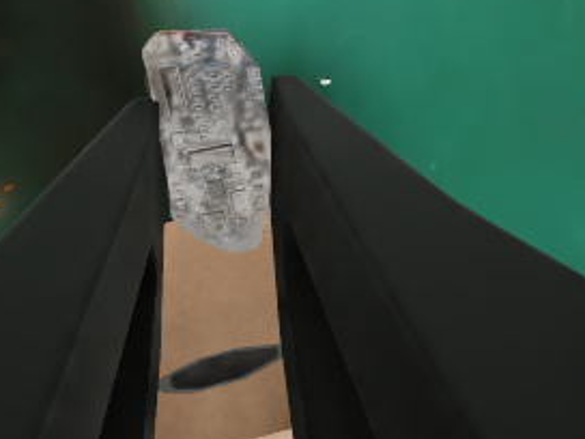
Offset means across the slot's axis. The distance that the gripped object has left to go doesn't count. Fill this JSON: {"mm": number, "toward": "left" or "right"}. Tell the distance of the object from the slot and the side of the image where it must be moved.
{"mm": 6.9, "toward": "left"}

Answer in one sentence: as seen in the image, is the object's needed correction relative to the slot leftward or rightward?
Its needed correction is leftward.

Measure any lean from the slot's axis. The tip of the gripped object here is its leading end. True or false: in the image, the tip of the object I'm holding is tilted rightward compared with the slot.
False

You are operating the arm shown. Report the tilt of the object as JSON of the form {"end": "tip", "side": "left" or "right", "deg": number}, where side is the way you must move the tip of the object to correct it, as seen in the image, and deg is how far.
{"end": "tip", "side": "right", "deg": 6}

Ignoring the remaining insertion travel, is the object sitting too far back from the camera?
No.

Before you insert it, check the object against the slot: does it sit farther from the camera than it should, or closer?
Closer

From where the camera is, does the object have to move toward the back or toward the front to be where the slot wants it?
back
